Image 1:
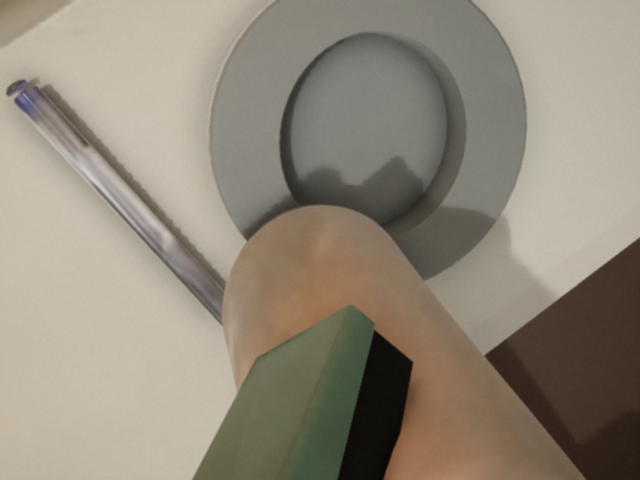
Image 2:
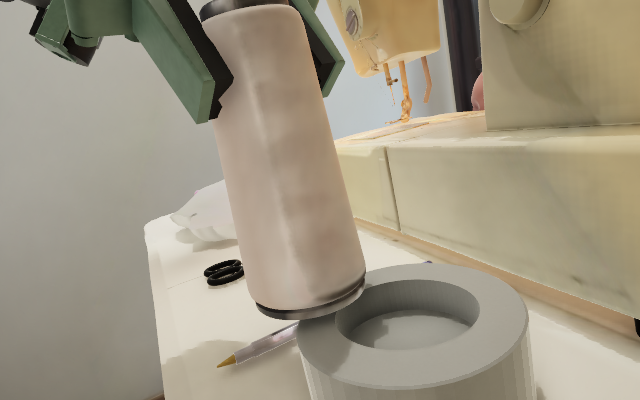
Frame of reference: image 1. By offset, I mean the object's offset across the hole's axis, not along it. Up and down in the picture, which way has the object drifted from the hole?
Down

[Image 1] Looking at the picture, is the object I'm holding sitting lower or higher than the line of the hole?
lower

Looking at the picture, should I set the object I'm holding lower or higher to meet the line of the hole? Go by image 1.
higher

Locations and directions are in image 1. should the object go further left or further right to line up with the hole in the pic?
further right

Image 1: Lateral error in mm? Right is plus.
-18 mm

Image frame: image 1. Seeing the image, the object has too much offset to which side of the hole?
The left
